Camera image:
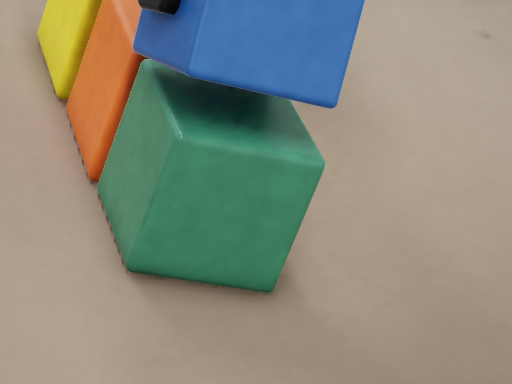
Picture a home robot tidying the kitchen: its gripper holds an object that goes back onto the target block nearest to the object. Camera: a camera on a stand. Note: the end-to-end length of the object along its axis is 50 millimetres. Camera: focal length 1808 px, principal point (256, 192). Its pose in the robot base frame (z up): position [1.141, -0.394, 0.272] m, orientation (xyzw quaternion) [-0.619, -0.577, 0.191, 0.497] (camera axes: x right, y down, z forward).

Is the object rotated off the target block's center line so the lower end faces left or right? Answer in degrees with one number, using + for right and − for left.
7

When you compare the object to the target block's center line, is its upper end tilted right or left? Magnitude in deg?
7° left

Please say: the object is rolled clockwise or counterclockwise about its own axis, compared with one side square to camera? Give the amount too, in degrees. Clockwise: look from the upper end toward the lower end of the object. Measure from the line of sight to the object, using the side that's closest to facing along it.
24° counterclockwise

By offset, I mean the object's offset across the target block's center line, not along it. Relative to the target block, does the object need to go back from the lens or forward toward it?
Back from the lens, 5 mm.

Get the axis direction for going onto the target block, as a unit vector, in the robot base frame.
[0.00, 0.00, -1.00]

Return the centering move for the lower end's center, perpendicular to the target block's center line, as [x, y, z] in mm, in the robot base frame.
[-2.9, 5.4, 0.0]

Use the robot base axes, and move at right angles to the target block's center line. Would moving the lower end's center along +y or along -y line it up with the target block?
+y

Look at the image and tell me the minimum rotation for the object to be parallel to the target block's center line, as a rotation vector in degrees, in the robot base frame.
[2, 20, 0]

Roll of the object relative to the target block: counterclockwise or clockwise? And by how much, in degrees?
2° counterclockwise

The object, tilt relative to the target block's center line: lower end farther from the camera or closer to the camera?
Closer

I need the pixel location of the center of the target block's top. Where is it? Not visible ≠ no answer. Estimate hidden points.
(234, 108)

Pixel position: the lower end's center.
(231, 80)

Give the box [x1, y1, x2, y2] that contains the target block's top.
[142, 55, 329, 162]

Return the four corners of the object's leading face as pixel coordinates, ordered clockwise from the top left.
(129, 51), (270, 83), (337, 111), (187, 77)

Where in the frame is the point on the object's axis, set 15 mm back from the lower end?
(243, 32)

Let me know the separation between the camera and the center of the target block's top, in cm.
55.7 cm

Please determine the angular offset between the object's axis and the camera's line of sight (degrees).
86

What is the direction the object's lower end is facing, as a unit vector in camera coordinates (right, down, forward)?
[-0.25, 0.96, 0.12]

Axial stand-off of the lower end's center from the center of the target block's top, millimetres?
10 mm

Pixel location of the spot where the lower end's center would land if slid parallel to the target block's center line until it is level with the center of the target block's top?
(220, 109)

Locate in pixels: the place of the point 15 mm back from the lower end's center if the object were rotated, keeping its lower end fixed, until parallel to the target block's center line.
(248, 37)
